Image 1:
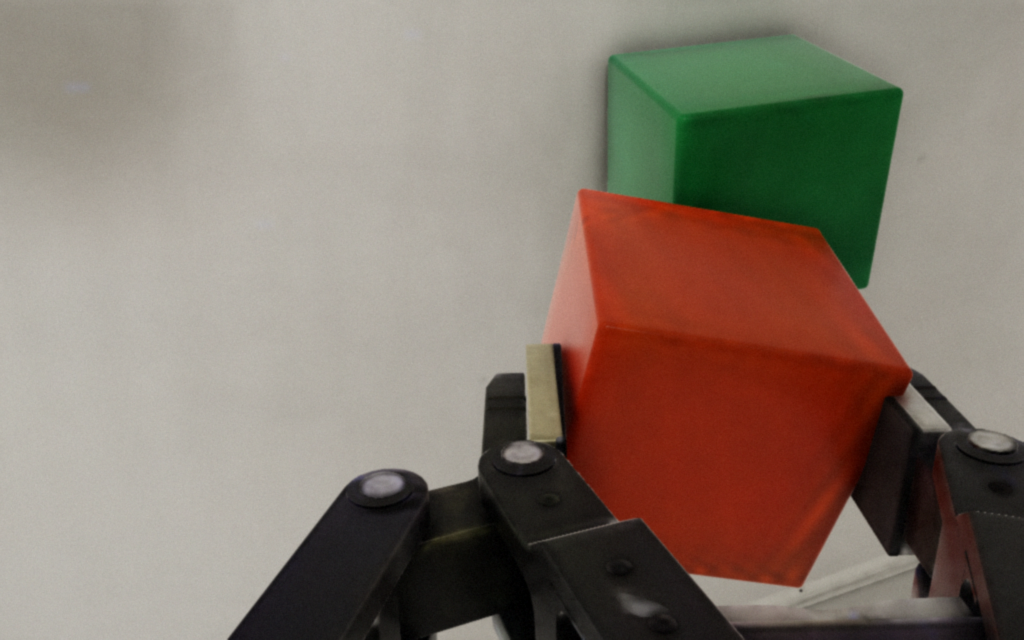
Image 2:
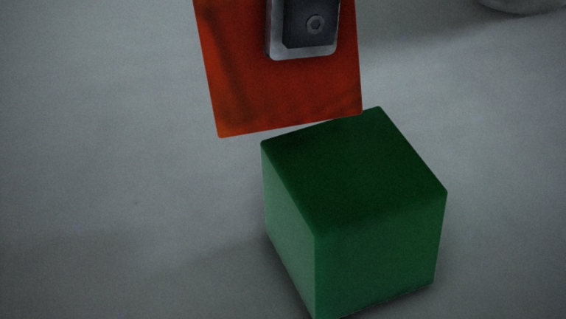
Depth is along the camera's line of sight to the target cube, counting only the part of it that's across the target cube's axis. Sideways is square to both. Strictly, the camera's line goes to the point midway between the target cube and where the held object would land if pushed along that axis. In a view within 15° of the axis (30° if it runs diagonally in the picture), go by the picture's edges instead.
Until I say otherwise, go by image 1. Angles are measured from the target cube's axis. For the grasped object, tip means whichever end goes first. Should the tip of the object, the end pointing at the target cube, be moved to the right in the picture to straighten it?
No
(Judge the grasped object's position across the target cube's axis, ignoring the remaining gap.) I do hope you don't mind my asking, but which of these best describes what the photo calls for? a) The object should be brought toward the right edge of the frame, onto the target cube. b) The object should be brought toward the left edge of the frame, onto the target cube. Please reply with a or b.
a
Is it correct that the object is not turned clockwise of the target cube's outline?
No
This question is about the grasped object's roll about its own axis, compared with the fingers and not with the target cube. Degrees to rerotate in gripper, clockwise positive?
-12°
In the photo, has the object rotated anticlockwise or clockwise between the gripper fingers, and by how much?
It has rotated 12° clockwise between the fingers.
